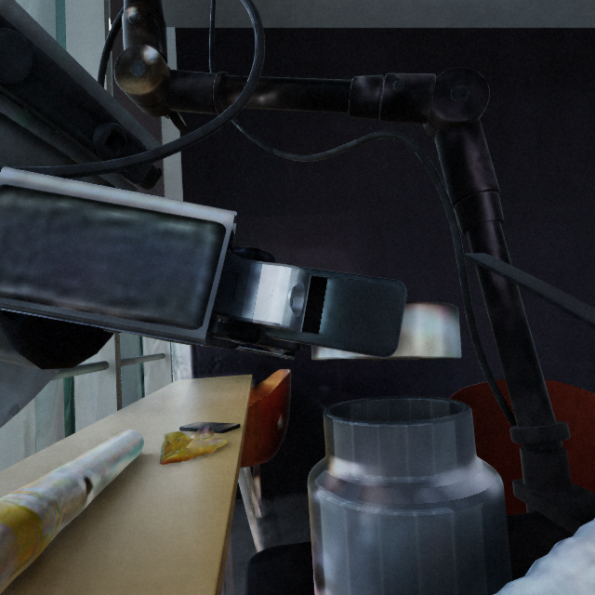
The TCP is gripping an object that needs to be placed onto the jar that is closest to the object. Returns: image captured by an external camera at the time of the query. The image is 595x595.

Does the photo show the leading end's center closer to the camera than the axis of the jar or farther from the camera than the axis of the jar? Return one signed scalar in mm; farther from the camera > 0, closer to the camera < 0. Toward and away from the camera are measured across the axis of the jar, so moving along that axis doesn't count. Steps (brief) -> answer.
Leading end at (383,359), jar at (393,406)
Gap along the axis ≈ 15.0 mm
Pushed straight on, it lands at (387,404)
Its miss has a component of 2.2 px farther from the camera
Scale that way ≈ 0.52 px/mm
Offset = 2.2 / 0.52 = 4.2 mm
Final answer: 4.2
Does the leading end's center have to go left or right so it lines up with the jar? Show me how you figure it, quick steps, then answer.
Leading end at (383,359), jar at (393,406)
Gap along the axis ≈ 15.0 mm
Pushed straight on, it lands at (387,404)
Its miss has a component of 6.1 px left
Scale that way ≈ 3.09 px/mm
Offset = 6.1 / 3.09 = 2.0 mm
Final answer: right
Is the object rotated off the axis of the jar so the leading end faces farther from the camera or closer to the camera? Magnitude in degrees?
closer, 4°
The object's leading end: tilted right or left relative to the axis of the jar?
left
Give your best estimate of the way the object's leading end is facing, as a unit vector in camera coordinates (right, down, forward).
[0.01, 0.99, -0.16]
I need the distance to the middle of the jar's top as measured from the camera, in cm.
14.9 cm
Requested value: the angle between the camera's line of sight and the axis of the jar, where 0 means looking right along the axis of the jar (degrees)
80°
